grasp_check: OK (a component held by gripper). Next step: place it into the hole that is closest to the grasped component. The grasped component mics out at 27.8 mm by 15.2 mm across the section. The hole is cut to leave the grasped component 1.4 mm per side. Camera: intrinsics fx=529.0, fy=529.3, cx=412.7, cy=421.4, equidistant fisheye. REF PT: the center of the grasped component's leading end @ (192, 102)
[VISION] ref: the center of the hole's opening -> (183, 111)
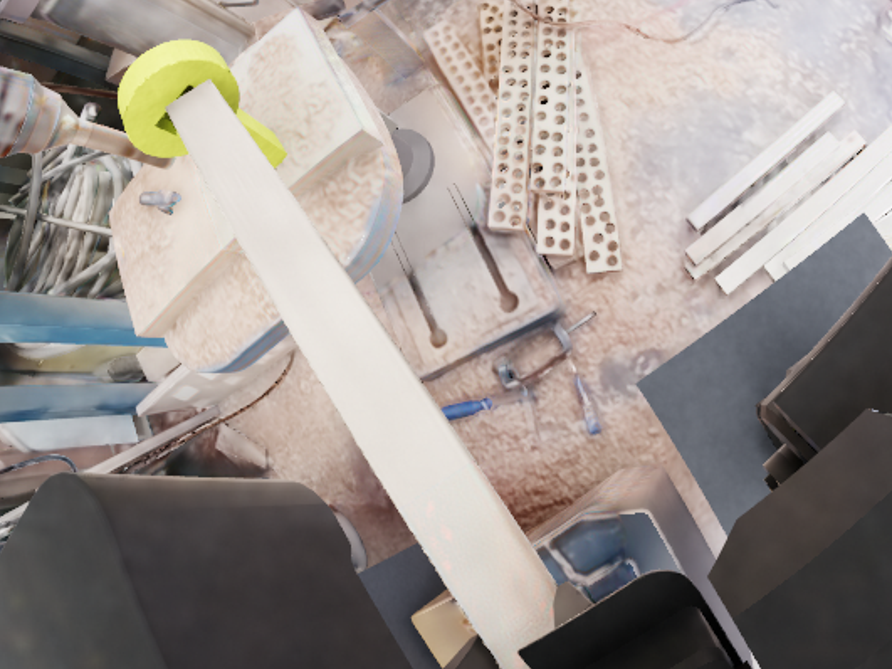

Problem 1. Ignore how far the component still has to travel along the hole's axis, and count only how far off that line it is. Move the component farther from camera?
Yes
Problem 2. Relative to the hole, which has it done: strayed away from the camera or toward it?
toward
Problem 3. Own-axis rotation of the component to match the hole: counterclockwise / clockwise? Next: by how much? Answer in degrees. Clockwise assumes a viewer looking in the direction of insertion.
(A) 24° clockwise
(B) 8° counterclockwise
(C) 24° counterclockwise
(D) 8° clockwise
C
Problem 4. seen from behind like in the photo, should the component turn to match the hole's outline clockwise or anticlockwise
anticlockwise
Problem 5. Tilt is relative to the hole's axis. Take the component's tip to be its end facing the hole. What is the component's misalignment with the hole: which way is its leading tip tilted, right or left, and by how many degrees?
Left, 3 degrees
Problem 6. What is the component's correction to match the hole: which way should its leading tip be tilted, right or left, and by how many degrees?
Right, 3 degrees
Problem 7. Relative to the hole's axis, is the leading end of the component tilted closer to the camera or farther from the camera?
Farther
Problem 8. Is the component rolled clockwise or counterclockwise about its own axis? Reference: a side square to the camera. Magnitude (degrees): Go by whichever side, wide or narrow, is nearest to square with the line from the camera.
0°
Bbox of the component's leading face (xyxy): [164, 78, 220, 125]
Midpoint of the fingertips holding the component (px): (524, 626)
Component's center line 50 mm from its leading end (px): (221, 147)
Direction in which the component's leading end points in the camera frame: [-0.53, -0.81, 0.26]
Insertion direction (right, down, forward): [-0.49, -0.85, 0.21]
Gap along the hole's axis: 5 mm
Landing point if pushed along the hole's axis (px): (190, 97)
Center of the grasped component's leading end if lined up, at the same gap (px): (185, 115)
